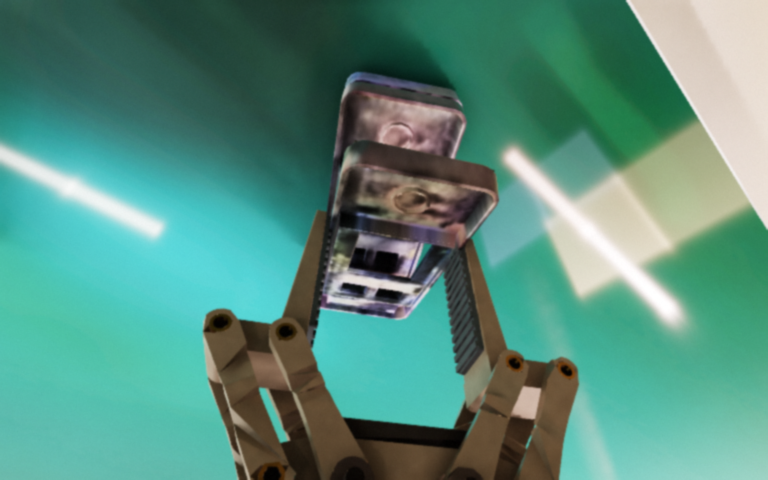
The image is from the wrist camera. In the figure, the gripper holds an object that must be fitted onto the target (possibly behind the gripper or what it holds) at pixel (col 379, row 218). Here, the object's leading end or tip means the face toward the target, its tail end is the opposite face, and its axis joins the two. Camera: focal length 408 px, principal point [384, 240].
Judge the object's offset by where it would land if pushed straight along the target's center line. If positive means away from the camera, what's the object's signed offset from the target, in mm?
-3.8 mm

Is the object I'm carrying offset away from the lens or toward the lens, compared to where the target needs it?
It's offset toward the lens.

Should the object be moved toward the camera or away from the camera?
away from the camera

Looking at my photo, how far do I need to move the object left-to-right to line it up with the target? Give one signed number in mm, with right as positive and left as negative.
-2.9 mm

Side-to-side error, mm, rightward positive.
2.9 mm

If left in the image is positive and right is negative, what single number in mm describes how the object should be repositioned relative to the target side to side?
+2.9 mm

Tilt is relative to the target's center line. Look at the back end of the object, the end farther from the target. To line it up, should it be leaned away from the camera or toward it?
Toward it

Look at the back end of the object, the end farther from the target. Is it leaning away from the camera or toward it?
Away

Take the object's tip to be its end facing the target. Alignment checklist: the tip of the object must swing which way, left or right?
left

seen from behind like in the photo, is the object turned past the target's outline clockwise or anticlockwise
clockwise

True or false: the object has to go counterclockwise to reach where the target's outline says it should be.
True.

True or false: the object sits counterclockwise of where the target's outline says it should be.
False.
